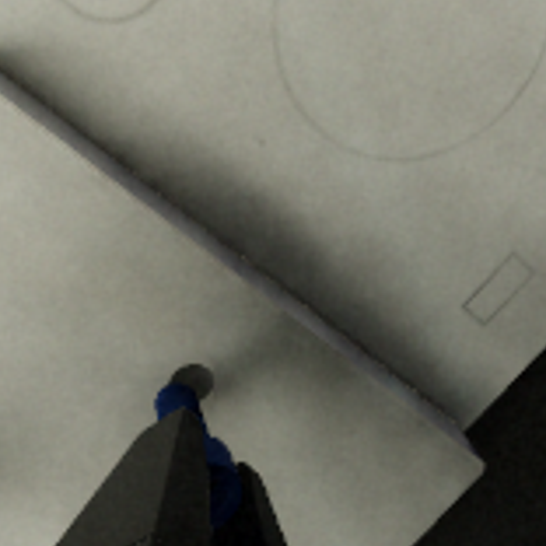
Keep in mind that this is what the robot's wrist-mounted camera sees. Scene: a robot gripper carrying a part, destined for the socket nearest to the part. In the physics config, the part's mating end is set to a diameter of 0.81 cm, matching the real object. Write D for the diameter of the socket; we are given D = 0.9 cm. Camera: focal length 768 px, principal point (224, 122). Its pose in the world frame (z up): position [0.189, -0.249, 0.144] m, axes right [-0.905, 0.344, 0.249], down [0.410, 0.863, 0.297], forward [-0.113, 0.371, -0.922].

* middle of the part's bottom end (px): (175, 400)
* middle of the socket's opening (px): (191, 384)
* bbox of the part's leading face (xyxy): [154, 380, 195, 419]
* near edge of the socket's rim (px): (185, 366)
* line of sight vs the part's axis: 32.6 deg
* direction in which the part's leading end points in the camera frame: [-0.22, -0.20, 0.95]
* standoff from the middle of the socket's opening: 2.1 mm
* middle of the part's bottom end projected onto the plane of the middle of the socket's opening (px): (173, 393)

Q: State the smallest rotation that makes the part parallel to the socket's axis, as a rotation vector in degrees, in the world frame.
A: [-6, 1, 0]

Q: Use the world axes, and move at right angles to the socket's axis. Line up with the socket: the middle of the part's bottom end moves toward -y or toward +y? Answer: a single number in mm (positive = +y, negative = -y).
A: +0.1

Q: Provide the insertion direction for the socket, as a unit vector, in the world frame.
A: [0.00, 0.00, -1.00]

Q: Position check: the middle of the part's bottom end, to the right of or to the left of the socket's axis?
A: left

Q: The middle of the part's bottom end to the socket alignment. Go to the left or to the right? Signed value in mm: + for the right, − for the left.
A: +3.9

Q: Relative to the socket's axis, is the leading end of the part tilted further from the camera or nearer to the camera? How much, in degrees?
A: Unclear from this view: probably between 10.0 deg nearer and 21.0 deg further. I'd look again from closer, or from another side.

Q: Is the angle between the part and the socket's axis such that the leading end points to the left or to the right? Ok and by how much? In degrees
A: Hard to tell from this view: somewhere between 15.0 deg left and 16.0 deg right. A closer look or another angle would help.

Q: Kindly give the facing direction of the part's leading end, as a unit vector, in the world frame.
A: [0.01, 0.11, -0.99]
